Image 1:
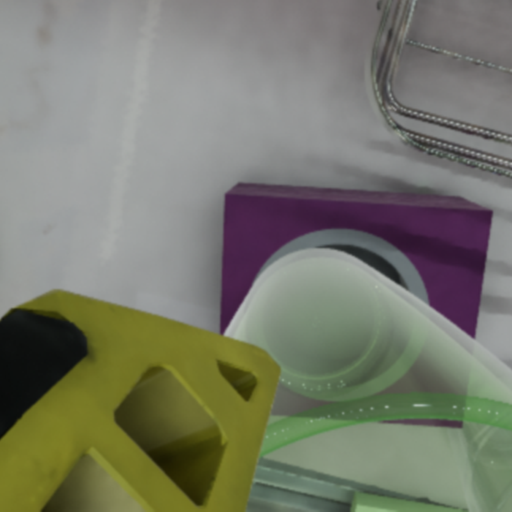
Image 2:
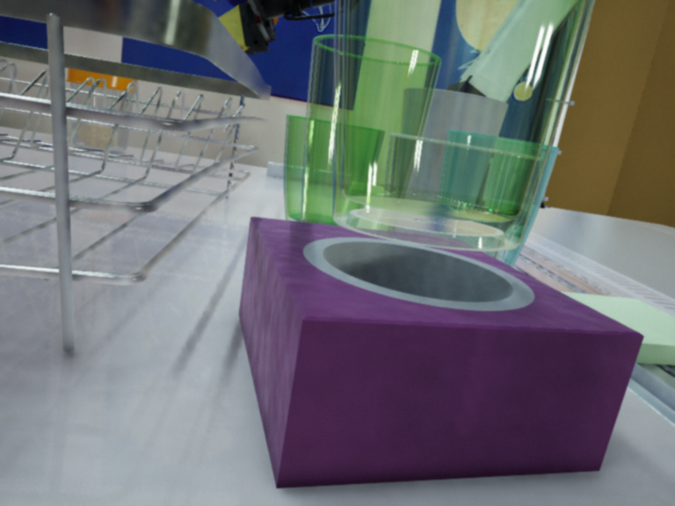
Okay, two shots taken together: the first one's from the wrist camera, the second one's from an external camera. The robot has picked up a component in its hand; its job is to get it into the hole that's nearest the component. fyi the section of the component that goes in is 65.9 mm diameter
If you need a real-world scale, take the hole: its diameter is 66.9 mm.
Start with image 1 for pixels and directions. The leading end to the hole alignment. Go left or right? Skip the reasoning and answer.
right
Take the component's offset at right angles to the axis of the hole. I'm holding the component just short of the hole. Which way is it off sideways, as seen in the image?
Left.
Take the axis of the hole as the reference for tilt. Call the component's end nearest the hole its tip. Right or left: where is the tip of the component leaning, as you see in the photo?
left
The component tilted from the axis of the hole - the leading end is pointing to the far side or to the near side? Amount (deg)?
far side, 1.1°
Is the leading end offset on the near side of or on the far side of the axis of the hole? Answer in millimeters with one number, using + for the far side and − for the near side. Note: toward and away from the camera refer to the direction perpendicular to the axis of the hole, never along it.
-6.5
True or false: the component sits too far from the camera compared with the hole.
False
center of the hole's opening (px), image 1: [337, 318]
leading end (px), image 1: [317, 319]
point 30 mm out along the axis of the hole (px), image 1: [342, 347]
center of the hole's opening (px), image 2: [415, 267]
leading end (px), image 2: [423, 231]
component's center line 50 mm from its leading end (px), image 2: [448, 72]
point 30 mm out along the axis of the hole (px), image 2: [433, 183]
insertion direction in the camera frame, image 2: [-0.16, 0.96, 0.24]
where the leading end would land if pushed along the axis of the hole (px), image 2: [414, 274]
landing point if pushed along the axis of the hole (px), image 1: [316, 306]
